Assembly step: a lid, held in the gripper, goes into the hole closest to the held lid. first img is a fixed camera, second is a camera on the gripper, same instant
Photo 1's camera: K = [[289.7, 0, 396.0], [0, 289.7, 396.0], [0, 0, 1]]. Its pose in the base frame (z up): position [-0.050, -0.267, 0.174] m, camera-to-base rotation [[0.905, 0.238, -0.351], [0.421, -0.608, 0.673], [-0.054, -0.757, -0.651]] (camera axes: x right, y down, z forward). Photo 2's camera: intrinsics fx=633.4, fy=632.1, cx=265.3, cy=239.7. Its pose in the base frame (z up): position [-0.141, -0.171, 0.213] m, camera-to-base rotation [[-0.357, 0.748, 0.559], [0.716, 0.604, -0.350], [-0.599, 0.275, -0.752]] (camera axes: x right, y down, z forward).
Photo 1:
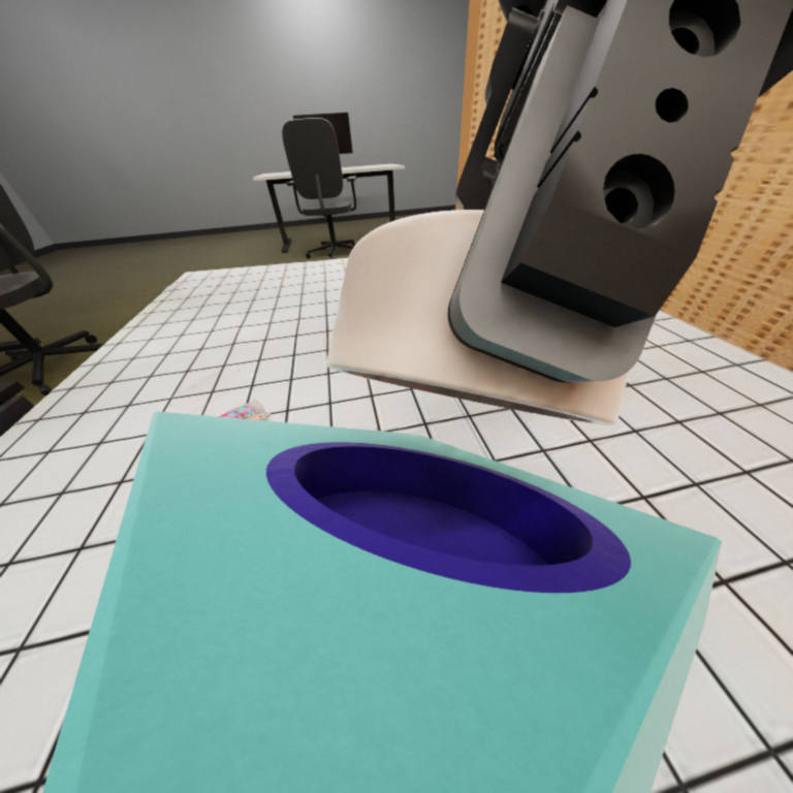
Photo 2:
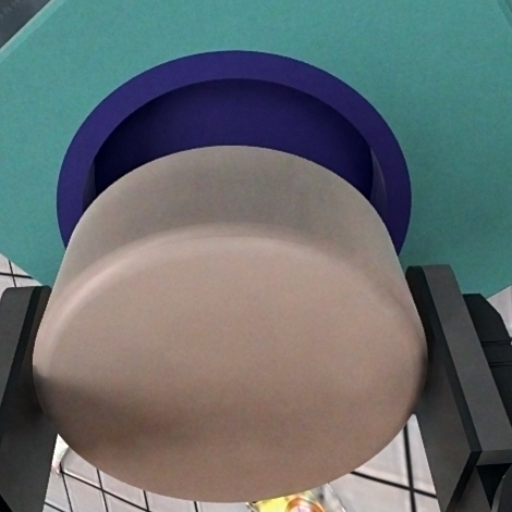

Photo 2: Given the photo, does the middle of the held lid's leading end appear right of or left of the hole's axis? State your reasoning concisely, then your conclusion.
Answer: Leading end at (232, 291), hole at (236, 224)
Gap along the axis ≈ 22.4 mm
Pushed straight in, it lands at (231, 228)
Its miss has a component of 5.7 px left
Scale that way ≈ 4.49 px/mm
Offset = 5.7 / 4.49 = 1.3 mm
Answer: Left

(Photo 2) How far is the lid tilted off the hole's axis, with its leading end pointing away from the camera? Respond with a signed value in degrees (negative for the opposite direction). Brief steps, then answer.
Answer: Leading end at (232, 291)
20 mm back along its center line: (233, 367)
If it were straight, that would be at (234, 366)
The difference has a component of 1.2 px away from the camera
At about 4.2 px/mm, that's 1.2 / 4.2 = 0.3 mm
Its rear end leans asin(0.3 / 20) = 1° that way, so its leading end points towards the camera
Answer: -1

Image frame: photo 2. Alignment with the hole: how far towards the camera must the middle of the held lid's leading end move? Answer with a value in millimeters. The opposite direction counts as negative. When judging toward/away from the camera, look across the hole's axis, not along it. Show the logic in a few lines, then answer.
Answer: Photo 2: leading end at (232, 291), hole at (236, 224)
Photo 1: leading end at (456, 395), hole at (433, 481)
Let g be the gap along the axis, d the offset away from photo 2's camera, and s the offset to the right in photo 2
s ≈ -1.3 mm
In photo 2 it looks 13.1 mm out along the axis: 0.55 g + 0.84 d + 0.01 s = 13.1
In photo 1 it looks 21.3 mm out along the axis: 0.96 g + 0.05 d + 0.26 s = 21.3
Solving: g = 22.5 mm, d = 0.9 mm
Answer: 0.9
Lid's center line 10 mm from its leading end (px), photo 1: (464, 355)
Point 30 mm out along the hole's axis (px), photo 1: (457, 364)
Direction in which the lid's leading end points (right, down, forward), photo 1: [-0.21, 0.98, 0.02]
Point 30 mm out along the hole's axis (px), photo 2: (240, 313)
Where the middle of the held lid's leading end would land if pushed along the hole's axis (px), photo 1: (438, 484)

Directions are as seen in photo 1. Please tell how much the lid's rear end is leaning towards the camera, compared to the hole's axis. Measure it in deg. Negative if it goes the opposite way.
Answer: 0
